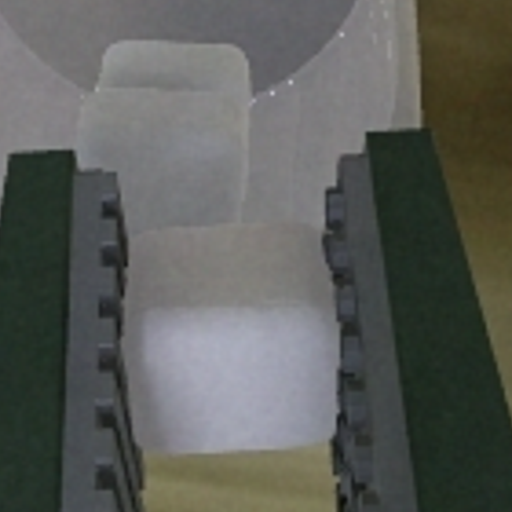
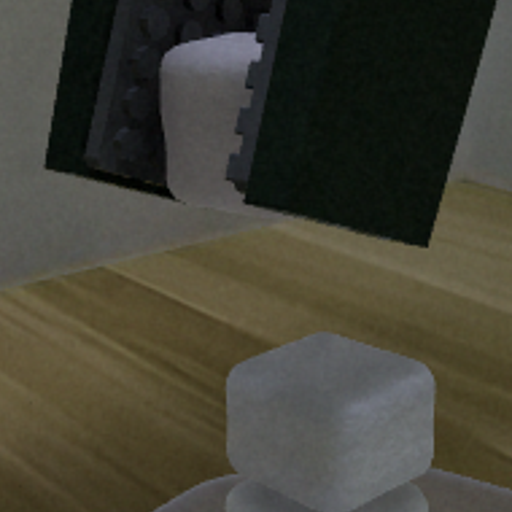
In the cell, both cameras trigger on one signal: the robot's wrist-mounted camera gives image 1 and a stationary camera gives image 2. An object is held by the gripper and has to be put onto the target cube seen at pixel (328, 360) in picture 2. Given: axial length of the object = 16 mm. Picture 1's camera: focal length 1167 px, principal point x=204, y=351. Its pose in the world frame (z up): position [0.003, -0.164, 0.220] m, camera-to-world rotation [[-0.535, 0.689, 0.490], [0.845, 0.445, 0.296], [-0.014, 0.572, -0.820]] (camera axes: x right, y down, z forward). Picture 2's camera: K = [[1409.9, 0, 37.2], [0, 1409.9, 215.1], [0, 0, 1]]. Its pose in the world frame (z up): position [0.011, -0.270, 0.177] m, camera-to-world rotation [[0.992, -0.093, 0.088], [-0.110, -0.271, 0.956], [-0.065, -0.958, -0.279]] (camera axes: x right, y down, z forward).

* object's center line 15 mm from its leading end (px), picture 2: x=252, y=54
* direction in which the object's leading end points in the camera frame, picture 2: [0.09, 0.96, 0.27]
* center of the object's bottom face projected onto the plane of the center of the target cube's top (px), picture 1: x=227, y=192

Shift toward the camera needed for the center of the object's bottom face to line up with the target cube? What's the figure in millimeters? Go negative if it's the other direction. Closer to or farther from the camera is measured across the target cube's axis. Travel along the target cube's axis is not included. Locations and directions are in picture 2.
2.6
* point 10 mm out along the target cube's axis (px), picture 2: x=328, y=266

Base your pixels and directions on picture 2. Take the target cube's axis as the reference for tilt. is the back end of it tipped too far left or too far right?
left

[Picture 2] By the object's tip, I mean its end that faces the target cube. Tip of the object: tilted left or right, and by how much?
Right by 2°

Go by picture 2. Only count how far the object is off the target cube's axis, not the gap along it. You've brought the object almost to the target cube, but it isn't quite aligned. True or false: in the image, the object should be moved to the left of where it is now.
False

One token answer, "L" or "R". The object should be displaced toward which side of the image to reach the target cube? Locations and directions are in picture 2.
R
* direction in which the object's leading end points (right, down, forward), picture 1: [-0.01, -0.56, 0.83]
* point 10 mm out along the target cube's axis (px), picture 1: x=152, y=268
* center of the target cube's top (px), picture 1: x=157, y=214
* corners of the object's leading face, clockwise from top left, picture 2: x=161, y=207, x=238, y=178, x=361, y=197, x=286, y=229
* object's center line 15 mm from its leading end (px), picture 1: x=232, y=386
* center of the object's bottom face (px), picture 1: x=227, y=281
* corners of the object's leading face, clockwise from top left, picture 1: x=125, y=222, x=319, y=207, x=322, y=335, x=142, y=348
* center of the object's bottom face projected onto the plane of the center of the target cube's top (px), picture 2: x=263, y=350
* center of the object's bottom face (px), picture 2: x=260, y=202

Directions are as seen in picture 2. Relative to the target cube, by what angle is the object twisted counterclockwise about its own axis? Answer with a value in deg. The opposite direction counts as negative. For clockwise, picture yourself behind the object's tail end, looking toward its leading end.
7

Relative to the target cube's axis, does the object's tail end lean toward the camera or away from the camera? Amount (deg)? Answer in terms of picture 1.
toward, 1 degree
